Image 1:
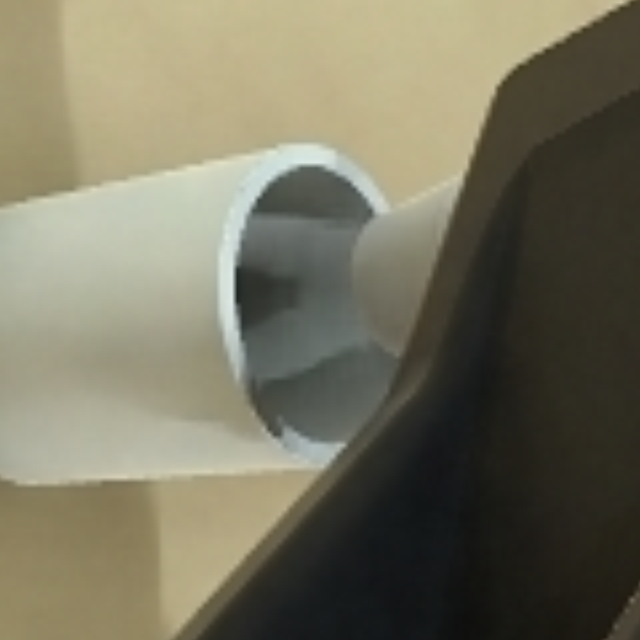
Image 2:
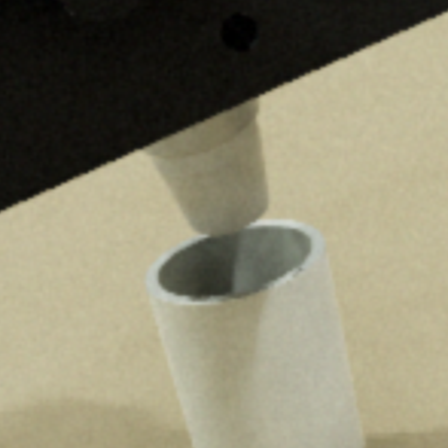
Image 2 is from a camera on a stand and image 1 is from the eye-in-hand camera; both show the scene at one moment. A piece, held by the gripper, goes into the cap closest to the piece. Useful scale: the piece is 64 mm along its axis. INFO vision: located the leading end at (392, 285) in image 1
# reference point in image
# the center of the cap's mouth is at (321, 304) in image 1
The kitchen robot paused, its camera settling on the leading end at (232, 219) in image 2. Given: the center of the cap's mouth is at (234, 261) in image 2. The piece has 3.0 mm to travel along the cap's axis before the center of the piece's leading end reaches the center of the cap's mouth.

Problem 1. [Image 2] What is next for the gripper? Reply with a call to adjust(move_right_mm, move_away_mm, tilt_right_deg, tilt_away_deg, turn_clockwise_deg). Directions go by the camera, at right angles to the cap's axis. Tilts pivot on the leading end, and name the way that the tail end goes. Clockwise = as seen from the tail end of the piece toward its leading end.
adjust(-0.6, -1.5, 5, 3, 0)
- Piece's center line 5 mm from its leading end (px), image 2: (214, 166)
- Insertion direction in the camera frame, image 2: [0.20, 0.93, 0.31]
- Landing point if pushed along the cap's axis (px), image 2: (240, 252)
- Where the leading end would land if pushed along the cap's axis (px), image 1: (340, 292)
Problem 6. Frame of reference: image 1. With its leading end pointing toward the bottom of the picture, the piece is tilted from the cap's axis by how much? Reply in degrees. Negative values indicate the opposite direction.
+2
